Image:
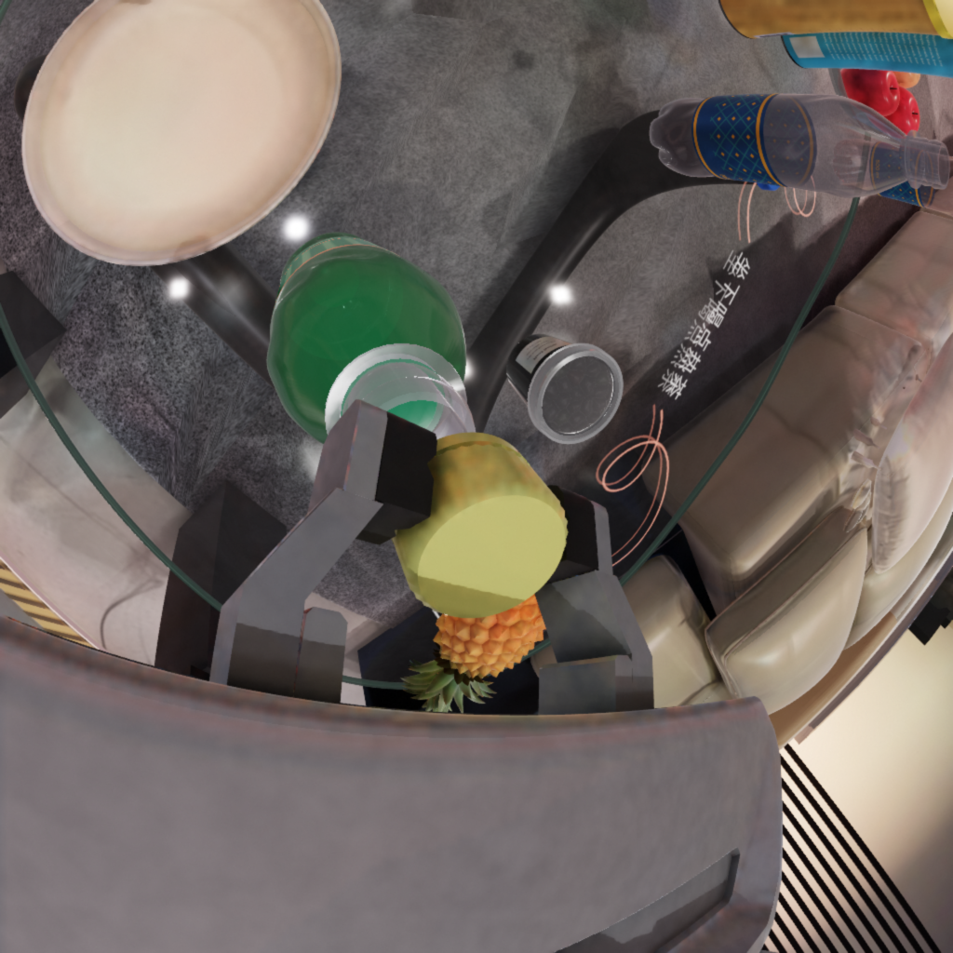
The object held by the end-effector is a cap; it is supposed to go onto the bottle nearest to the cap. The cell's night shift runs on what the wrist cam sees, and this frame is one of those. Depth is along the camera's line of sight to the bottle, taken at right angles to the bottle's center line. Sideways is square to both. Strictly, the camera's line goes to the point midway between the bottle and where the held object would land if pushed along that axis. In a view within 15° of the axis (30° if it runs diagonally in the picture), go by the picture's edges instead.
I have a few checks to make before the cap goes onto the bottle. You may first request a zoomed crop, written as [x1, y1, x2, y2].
[310, 330, 650, 670]
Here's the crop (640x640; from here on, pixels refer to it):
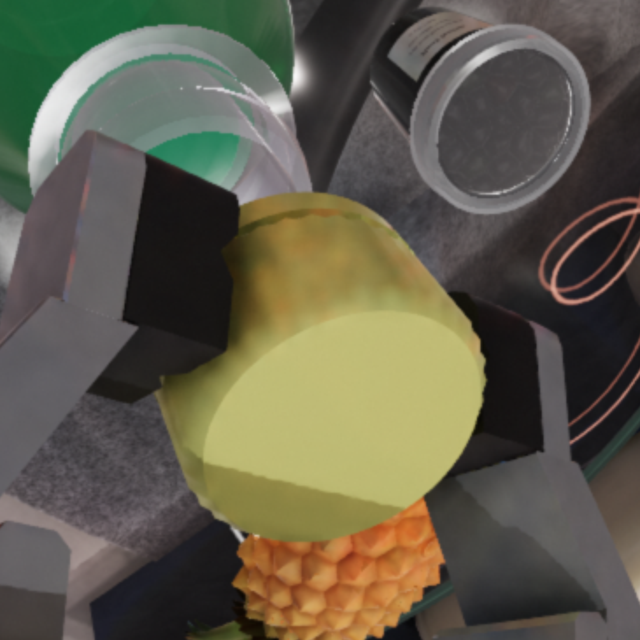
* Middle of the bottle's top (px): (200, 228)
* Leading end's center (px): (283, 323)
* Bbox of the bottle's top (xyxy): [78, 114, 315, 329]
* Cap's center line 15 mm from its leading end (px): (332, 408)
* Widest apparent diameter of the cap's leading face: 287 px
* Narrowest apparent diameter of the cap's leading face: 227 px
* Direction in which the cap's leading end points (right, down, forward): [-0.33, -0.49, 0.81]
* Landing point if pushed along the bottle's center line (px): (269, 299)
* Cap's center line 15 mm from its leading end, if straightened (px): (334, 412)
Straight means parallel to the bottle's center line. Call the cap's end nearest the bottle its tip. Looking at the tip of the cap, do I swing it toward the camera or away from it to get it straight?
Toward
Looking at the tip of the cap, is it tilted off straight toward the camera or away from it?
Away
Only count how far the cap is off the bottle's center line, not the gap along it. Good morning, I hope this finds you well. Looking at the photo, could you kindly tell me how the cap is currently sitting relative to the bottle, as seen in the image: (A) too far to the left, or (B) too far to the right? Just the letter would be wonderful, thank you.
B
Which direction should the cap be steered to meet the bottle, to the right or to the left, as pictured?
It should be steered to the left.
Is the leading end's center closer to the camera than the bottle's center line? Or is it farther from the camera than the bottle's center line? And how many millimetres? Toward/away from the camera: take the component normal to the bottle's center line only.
Farther, 12.6 mm
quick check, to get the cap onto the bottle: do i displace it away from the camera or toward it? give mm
toward the camera, 12.6 mm
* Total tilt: 2.5 degrees
